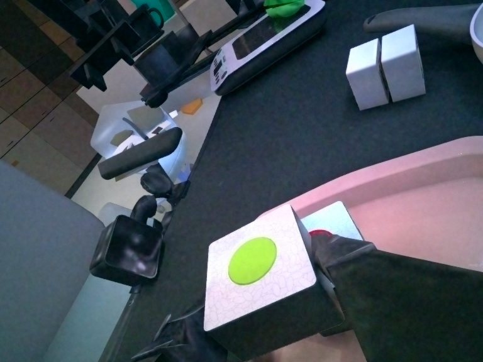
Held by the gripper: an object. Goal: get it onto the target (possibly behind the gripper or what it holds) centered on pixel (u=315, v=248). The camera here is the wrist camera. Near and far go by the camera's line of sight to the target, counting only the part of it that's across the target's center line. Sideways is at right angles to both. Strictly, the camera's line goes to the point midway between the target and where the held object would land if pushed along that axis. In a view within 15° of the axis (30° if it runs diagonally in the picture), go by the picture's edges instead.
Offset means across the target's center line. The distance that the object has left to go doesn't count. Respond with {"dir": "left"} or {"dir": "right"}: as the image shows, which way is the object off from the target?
{"dir": "left"}

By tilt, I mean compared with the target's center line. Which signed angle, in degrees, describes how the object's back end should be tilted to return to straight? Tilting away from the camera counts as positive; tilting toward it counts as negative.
-7°

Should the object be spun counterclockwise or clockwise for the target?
Clockwise

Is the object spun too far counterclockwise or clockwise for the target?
Counterclockwise

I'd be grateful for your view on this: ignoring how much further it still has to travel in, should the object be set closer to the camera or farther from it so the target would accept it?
farther
